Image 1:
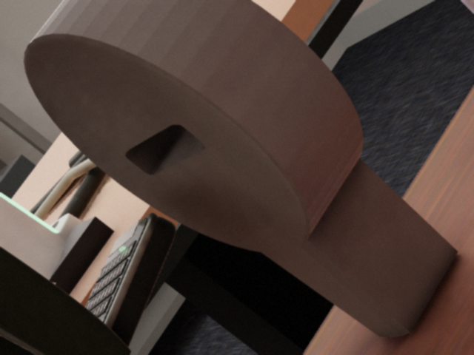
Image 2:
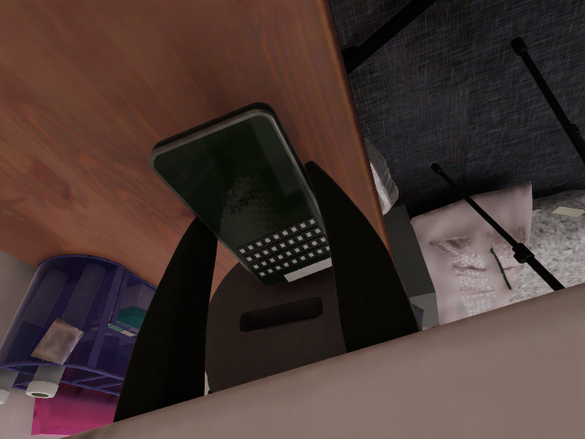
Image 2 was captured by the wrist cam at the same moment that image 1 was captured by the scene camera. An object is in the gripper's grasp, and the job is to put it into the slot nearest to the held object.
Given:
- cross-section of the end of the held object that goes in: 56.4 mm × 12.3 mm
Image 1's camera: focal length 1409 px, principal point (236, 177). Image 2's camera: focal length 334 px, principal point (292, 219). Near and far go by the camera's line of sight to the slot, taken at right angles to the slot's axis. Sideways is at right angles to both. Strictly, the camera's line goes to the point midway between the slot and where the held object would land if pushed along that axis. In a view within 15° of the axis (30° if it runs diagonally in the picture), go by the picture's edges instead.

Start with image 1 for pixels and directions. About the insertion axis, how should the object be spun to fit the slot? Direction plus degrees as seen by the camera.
CW 6°
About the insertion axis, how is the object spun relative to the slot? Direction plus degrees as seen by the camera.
CCW 6°
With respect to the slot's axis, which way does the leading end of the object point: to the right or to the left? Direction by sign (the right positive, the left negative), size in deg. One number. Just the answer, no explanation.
-11
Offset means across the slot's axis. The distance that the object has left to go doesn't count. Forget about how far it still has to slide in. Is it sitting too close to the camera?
No
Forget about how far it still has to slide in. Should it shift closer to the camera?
Yes
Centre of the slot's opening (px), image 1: (162, 150)
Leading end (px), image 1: (145, 231)
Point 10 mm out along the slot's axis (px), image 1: (147, 172)
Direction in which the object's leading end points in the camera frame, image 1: [0.34, -0.85, 0.40]
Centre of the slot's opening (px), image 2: (279, 314)
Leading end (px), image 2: (306, 269)
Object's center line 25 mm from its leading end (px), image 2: (286, 243)
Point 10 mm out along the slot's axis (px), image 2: (273, 309)
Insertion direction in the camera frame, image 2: [0.38, 0.56, 0.74]
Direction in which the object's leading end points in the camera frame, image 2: [0.46, 0.67, 0.58]
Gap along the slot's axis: 18.5 mm
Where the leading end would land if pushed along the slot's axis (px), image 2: (316, 282)
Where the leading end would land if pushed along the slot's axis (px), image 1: (173, 191)
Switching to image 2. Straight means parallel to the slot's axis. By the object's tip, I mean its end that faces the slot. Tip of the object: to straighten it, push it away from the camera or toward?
Away
